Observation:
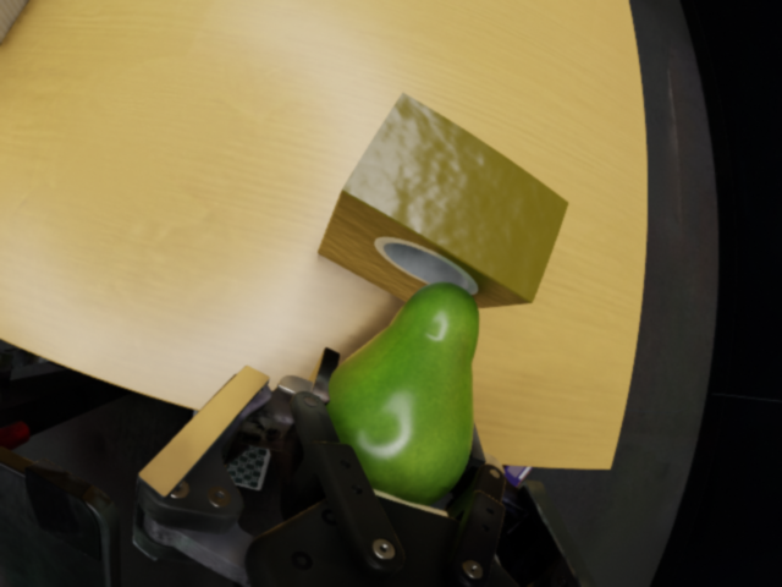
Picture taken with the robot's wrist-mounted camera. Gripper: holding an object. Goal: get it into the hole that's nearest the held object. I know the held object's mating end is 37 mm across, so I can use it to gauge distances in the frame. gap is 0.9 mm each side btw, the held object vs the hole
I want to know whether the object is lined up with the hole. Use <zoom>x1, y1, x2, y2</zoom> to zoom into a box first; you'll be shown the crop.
<zoom>190, 177, 600, 587</zoom>
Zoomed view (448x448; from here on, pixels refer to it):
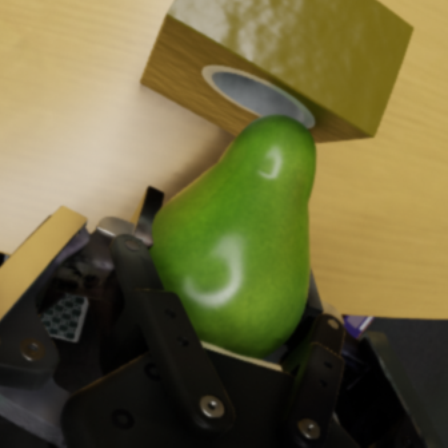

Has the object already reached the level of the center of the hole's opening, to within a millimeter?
yes
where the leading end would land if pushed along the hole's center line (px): (291, 119)
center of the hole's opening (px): (257, 98)
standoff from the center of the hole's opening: 0 mm
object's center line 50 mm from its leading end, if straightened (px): (234, 238)
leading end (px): (291, 120)

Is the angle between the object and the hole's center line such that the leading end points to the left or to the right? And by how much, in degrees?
left, 1°

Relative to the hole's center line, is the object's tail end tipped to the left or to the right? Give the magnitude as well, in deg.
right, 1°

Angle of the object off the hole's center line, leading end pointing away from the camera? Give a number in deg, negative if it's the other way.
1
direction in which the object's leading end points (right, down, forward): [0.43, -0.88, 0.20]
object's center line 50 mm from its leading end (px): (236, 239)
